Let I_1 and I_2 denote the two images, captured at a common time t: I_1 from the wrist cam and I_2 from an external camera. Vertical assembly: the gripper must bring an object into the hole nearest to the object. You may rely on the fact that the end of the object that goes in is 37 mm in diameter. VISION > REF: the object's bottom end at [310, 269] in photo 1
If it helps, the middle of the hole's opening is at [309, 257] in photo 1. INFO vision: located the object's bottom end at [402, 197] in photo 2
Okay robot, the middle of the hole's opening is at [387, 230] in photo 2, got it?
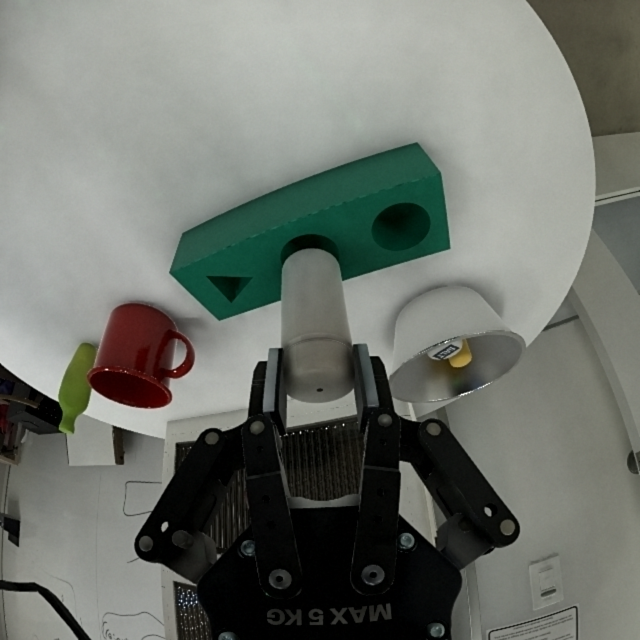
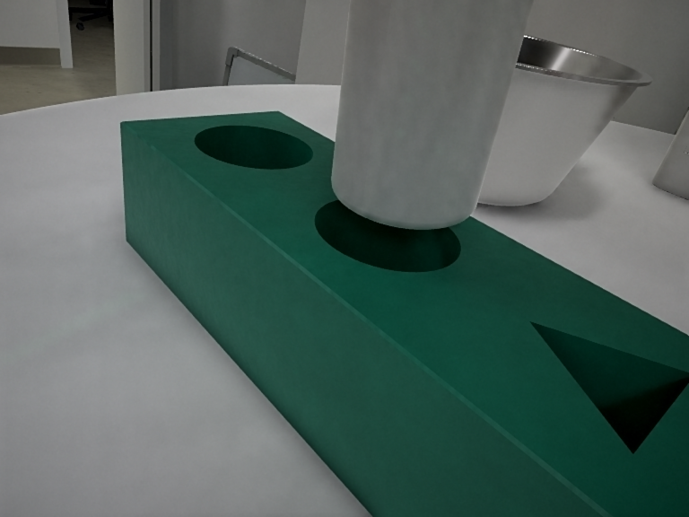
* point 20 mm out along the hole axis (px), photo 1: [311, 279]
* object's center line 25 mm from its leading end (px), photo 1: [312, 297]
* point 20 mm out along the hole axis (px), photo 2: [405, 159]
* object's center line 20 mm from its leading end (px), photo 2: [416, 120]
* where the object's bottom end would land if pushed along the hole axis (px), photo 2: [393, 230]
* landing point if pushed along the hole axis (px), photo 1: [309, 259]
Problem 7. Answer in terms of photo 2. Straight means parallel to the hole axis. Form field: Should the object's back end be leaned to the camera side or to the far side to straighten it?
The back end should be leaned 3° to the far side.
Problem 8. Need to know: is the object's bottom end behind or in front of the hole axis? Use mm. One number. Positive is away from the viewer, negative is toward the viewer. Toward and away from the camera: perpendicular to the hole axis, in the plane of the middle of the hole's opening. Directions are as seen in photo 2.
+1
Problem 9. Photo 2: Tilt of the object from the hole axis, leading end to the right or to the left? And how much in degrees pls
3 degrees right
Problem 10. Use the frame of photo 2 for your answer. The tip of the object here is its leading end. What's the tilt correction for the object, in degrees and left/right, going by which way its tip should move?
3° left
